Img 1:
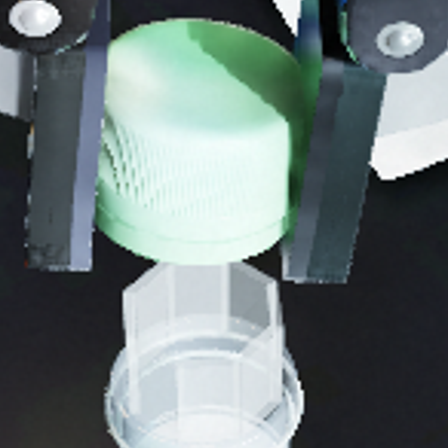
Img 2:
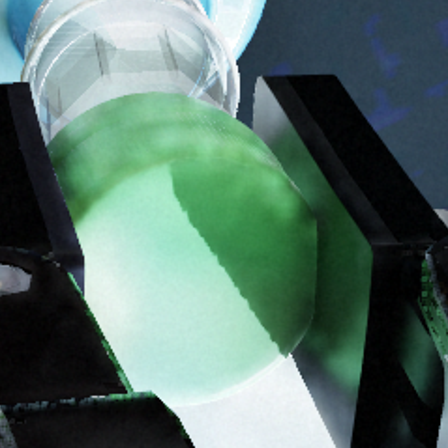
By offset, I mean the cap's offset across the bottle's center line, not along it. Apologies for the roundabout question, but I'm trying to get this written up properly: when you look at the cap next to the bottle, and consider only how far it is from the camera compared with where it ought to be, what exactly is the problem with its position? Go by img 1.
It's too far from the camera
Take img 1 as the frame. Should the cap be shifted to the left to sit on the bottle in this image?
No
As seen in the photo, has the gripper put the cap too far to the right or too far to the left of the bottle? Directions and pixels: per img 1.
It has put it too far to the left.
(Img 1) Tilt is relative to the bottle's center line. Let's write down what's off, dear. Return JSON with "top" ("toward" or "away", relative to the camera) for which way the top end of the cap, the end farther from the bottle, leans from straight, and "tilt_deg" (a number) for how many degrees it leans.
{"top": "away", "tilt_deg": 5.6}
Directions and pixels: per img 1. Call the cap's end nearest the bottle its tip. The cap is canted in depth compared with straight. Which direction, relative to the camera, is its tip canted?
Toward the camera
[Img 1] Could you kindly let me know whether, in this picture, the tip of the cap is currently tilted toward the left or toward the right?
The tip is tilted toward the left.
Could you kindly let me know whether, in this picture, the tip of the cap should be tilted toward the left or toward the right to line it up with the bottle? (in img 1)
The tip should be tilted toward the right.
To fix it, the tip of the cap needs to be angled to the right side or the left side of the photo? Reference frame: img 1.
It needs to be angled to the right side.
